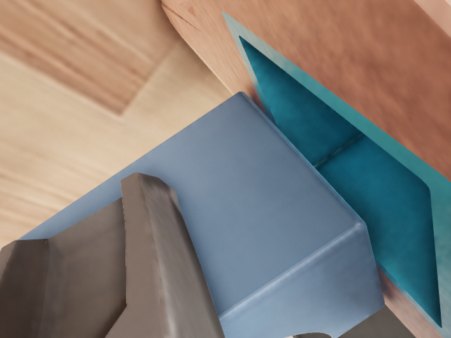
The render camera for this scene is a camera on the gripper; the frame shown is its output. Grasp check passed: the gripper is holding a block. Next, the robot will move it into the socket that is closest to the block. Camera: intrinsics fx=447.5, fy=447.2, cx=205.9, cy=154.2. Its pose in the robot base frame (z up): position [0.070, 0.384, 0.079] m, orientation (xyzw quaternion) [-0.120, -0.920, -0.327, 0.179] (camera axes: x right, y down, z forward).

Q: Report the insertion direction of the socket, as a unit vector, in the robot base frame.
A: [-0.95, -0.32, 0.00]
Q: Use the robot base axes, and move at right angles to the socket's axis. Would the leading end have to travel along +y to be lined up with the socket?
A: No
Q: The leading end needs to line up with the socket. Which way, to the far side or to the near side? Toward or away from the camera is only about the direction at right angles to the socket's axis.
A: Near side
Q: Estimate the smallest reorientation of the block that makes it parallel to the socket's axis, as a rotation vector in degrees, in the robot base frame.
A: [0, -1, 0]
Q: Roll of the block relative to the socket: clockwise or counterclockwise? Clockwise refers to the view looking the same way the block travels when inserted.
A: Clockwise
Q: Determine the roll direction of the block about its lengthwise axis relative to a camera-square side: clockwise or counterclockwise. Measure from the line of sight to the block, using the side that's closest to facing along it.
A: Counterclockwise
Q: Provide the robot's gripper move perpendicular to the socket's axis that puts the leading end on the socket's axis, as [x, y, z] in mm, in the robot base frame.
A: [4.8, -14.0, 9.7]
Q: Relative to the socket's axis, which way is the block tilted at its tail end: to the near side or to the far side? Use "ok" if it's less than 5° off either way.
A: ok
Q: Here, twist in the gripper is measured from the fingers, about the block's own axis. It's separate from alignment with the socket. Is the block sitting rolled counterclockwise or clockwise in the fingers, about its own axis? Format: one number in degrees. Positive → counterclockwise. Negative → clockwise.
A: -5
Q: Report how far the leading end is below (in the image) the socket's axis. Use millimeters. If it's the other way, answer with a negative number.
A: 0
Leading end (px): (315, 198)
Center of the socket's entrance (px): (338, 179)
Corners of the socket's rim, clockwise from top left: (237, 33), (430, 186), (442, 329), (299, 176)
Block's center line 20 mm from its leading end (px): (211, 268)
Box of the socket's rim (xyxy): [237, 33, 442, 329]
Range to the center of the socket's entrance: 5.7 cm
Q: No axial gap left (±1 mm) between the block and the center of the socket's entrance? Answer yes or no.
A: Yes
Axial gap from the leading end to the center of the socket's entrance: 1 mm
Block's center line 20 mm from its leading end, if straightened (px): (212, 269)
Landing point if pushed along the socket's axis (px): (318, 196)
